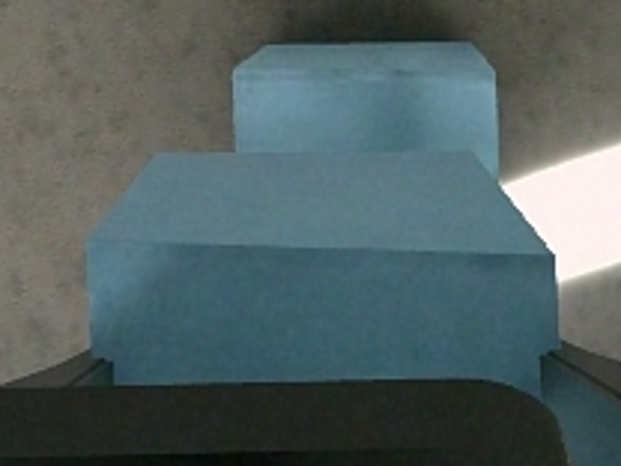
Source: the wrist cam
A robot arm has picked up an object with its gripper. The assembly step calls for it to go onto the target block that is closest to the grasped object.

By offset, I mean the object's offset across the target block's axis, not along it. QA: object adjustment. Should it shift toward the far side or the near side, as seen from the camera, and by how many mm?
Near side, 10.4 mm
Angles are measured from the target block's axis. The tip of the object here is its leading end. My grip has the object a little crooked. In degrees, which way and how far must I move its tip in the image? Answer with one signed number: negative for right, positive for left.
-5°
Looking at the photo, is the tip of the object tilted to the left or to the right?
To the left.
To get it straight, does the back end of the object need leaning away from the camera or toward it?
Away from the camera
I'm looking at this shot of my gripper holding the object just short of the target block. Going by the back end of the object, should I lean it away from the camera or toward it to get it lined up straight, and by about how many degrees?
Away from the camera, 2°
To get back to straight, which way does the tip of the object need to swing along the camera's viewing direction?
Toward the camera
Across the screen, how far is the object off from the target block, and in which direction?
7.0 mm to the left
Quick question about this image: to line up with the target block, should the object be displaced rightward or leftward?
It should be displaced rightward.
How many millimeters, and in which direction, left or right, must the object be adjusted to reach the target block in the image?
7.0 mm, right
